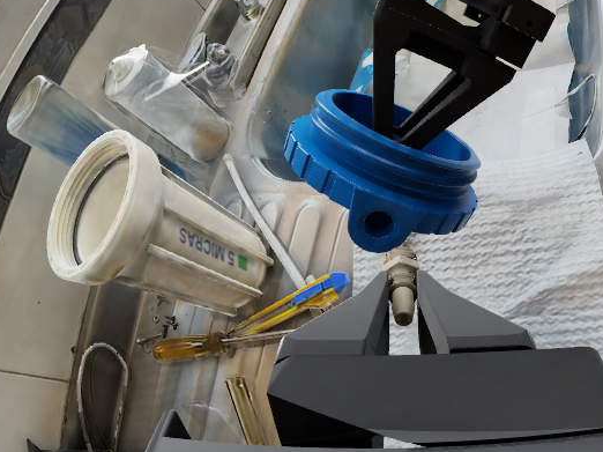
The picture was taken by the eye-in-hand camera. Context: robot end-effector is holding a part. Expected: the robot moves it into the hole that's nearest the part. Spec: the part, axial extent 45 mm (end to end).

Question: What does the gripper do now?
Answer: Swing the part's back end 8° to the far side, pivoting on its leading end. Move the part 9 mm left and 7 mm to the near side. Then guide it straight in.
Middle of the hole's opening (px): (378, 227)
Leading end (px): (401, 260)
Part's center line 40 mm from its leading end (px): (403, 312)
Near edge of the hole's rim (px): (377, 209)
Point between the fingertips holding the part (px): (402, 284)
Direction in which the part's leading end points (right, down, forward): [0.03, -0.47, 0.88]
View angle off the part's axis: 26°
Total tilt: 8°
